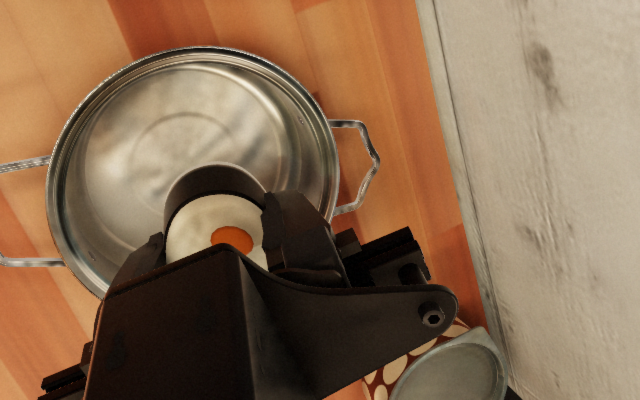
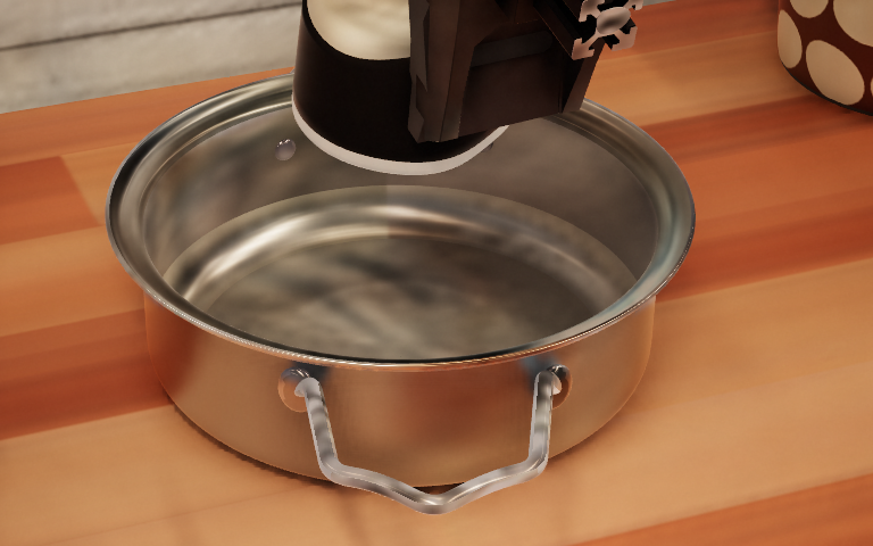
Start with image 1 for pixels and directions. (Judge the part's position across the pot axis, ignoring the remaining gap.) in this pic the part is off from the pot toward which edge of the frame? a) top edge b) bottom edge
b

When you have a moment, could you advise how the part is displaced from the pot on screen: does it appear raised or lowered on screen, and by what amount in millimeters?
Lowered, 1 mm

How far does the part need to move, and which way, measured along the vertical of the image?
1 mm toward the top

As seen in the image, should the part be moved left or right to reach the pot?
Left

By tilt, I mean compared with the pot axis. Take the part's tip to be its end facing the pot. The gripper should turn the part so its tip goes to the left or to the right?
So the tip goes to the left.

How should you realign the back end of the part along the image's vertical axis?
Tilt it up
